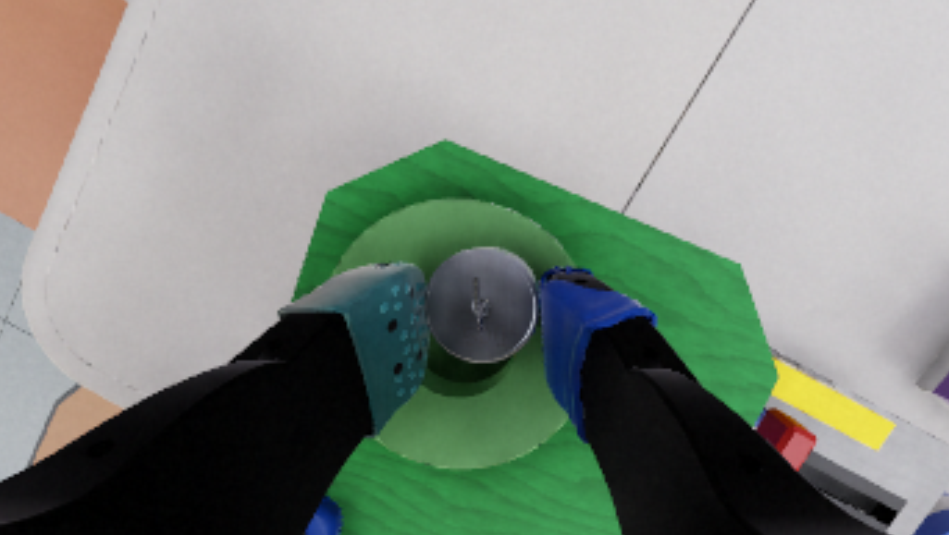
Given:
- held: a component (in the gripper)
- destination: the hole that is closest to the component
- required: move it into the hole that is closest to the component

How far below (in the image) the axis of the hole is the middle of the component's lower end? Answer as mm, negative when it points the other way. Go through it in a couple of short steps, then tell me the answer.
Leading end at (488, 298), hole at (457, 341)
Gap along the axis ≈ 2.3 mm
Pushed straight in, it lands at (489, 297)
Its miss has a component of 43.6 px up in the image
Scale that way ≈ 4.06 px/mm
Offset = 43.6 / 4.06 = 10.7 mm
Final answer: -10.7
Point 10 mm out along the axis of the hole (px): (450, 350)
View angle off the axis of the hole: 15°
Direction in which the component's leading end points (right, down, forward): [0.03, -0.17, 0.98]
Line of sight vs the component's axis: 9°
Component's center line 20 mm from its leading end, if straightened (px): (479, 313)
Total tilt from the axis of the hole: 2°
